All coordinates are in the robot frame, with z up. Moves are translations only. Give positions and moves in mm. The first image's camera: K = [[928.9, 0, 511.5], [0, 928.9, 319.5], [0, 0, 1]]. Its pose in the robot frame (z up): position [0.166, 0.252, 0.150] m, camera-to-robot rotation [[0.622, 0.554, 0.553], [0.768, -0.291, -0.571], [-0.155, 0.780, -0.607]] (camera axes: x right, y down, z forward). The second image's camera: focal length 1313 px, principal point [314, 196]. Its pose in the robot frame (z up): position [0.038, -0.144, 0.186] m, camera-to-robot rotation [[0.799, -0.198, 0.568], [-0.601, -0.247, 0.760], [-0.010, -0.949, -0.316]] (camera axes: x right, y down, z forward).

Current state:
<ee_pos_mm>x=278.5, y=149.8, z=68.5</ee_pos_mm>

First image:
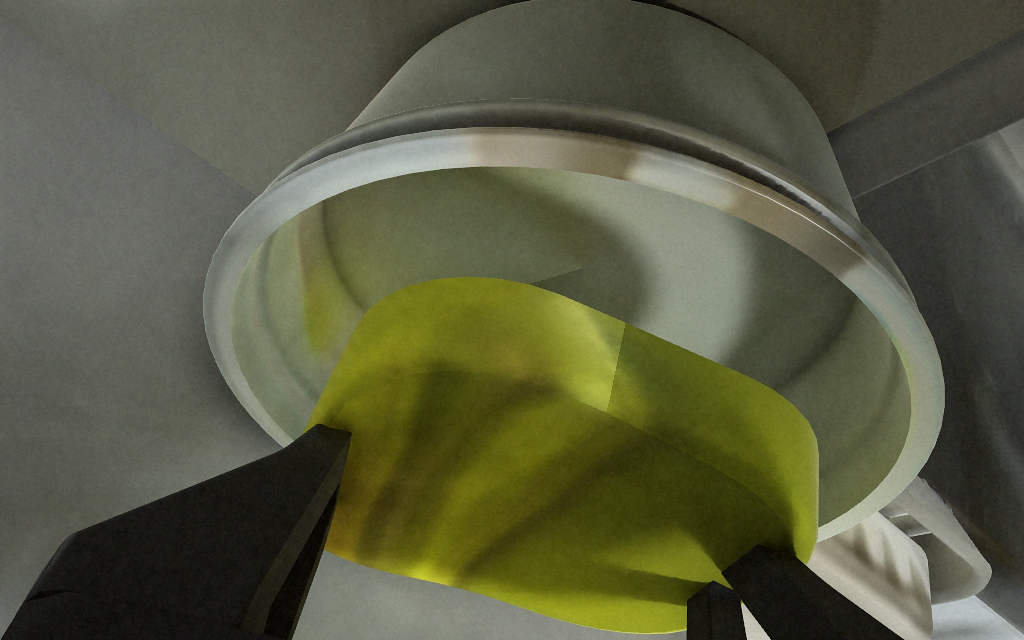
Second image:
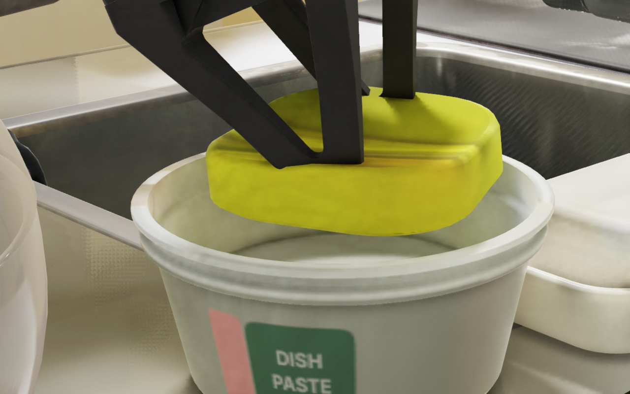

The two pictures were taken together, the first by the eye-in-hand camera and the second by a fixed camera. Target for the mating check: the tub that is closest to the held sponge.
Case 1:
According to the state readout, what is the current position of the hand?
x=278.5, y=149.8, z=68.5

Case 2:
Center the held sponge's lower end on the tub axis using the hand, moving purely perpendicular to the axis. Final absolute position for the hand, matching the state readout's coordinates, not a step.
x=274.4, y=154.4, z=68.5
